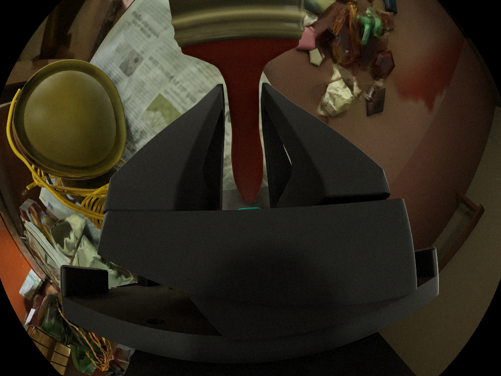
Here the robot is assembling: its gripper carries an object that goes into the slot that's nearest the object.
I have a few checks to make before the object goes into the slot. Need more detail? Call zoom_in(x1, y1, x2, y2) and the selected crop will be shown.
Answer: zoom_in(210, 120, 330, 240)
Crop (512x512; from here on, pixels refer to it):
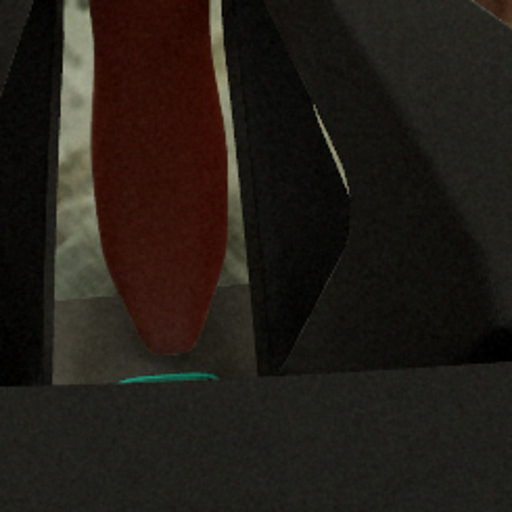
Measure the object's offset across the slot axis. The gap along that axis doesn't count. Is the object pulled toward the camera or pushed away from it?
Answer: pushed
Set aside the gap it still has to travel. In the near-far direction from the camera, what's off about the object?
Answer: It's too far from the camera.
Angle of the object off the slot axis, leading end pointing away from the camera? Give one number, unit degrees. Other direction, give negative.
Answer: 8
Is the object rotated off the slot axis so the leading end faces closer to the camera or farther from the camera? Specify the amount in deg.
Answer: 8° farther
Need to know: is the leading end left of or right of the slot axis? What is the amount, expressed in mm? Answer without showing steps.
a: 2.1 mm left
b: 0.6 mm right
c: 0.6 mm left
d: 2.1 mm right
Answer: d
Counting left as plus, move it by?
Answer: 2.1 mm
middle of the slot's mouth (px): [165, 398]
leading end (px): [171, 349]
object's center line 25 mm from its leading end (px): [167, 286]
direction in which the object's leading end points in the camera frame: [0.03, 0.56, 0.83]
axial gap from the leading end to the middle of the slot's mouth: 3.2 mm
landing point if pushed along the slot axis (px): [171, 357]
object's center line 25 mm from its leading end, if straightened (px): [165, 272]
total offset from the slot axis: 11.3 mm
